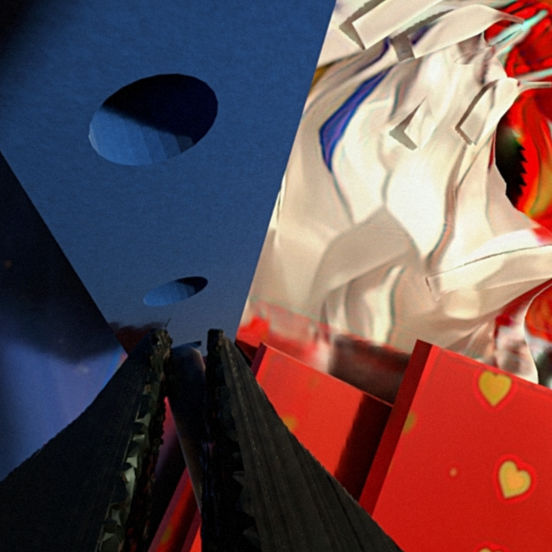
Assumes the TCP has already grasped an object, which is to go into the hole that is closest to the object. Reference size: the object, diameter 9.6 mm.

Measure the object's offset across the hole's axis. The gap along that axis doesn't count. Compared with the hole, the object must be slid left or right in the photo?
Right
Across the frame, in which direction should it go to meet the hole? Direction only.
right
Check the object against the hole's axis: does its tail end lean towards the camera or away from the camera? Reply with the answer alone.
Away
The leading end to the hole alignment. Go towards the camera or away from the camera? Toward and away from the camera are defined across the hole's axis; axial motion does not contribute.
Towards
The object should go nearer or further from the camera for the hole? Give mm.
Nearer, 17.0 mm.
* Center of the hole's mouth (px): (175, 291)
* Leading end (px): (175, 347)
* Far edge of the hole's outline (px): (178, 301)
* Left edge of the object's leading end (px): (158, 352)
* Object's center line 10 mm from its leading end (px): (189, 393)
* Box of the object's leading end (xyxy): [158, 341, 192, 353]
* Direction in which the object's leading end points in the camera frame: [-0.29, -0.94, 0.15]
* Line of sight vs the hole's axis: 71°
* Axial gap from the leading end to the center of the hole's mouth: 6.4 mm
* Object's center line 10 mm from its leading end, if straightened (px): (189, 393)
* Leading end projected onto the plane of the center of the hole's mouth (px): (167, 319)
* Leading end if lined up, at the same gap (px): (185, 323)
